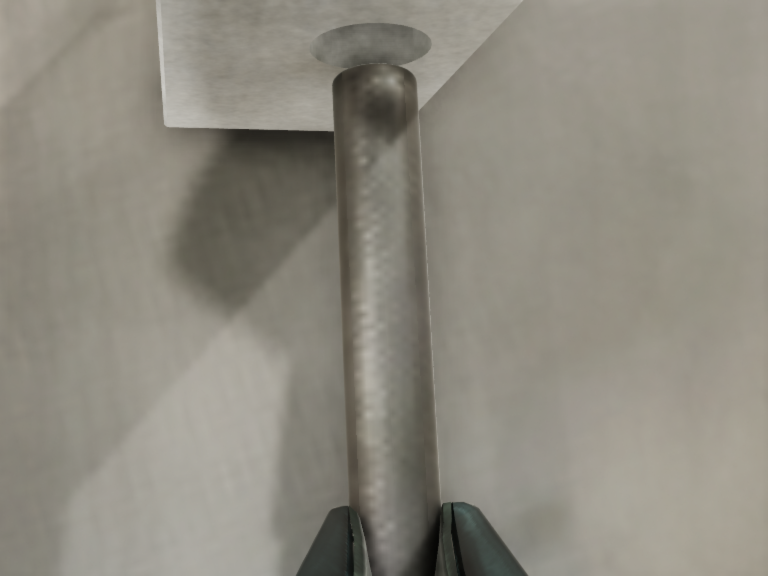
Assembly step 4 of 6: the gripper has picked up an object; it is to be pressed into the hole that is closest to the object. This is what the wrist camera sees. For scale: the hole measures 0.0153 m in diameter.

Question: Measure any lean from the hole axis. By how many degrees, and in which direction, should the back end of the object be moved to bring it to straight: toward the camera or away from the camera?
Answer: 4.7°, away from the camera
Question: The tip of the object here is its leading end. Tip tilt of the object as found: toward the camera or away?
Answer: As found, the tip is tilted 4.7° away from the camera.
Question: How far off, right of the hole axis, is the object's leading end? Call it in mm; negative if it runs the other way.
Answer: 0
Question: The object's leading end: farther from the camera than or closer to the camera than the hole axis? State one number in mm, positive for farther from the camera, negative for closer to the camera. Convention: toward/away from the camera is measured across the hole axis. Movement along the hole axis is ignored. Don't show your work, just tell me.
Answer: 3
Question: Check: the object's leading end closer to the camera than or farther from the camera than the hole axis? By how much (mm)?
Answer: Farther, 3 mm
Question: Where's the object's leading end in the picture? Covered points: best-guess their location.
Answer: x=374, y=78
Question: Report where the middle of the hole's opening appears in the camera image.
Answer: x=370, y=47
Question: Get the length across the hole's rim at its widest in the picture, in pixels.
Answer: 122 px
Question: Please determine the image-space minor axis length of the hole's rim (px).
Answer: 46 px
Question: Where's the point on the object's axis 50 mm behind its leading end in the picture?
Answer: x=393, y=477
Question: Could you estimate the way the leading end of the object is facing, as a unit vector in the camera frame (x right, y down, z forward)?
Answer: [-0.05, -0.99, 0.16]
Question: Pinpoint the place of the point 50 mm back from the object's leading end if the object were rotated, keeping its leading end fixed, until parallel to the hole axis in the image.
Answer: x=391, y=473
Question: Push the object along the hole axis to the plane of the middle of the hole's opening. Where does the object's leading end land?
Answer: x=373, y=55
